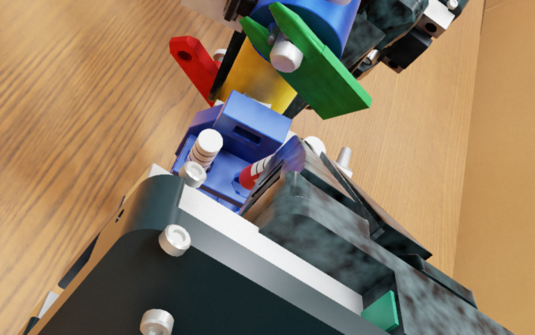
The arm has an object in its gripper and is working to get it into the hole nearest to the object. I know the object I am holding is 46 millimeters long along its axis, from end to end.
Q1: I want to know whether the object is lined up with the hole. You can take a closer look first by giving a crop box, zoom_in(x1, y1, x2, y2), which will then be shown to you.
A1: zoom_in(200, 140, 300, 240)
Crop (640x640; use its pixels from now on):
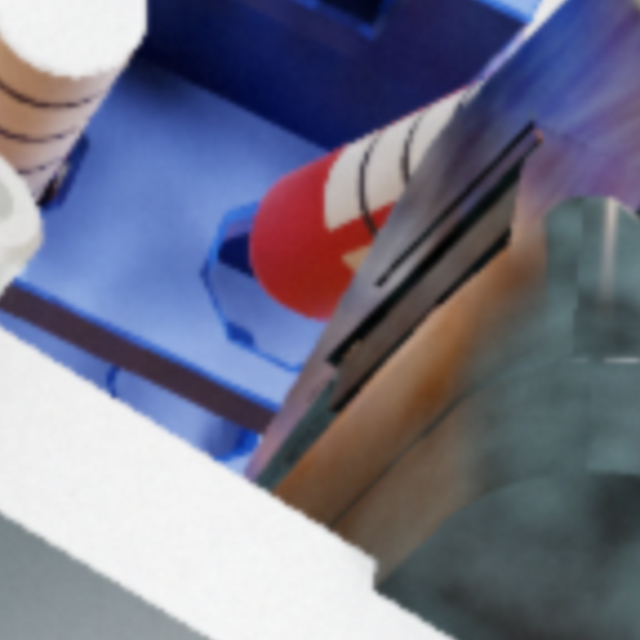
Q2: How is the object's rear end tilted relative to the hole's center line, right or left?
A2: right
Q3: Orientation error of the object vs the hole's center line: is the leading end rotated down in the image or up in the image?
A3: up
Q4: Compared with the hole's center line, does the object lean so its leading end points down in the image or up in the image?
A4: up
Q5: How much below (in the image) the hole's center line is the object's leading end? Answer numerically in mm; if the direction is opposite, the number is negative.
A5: 1.9
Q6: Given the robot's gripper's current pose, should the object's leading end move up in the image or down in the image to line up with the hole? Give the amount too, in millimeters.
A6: 1.9 mm up
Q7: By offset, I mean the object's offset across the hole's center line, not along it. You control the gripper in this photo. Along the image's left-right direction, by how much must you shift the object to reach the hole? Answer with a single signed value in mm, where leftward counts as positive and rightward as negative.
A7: -2.3 mm
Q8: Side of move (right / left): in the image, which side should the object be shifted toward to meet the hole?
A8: Right
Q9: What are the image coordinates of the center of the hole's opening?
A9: (291, 282)
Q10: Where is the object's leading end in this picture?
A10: (299, 254)
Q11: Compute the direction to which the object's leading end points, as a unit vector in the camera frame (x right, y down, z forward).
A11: [-0.48, 0.22, 0.85]
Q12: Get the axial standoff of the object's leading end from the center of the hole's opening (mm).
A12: 9.0
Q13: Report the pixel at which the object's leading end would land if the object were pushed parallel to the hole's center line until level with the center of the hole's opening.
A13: (254, 306)
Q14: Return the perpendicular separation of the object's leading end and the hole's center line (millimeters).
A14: 3.0
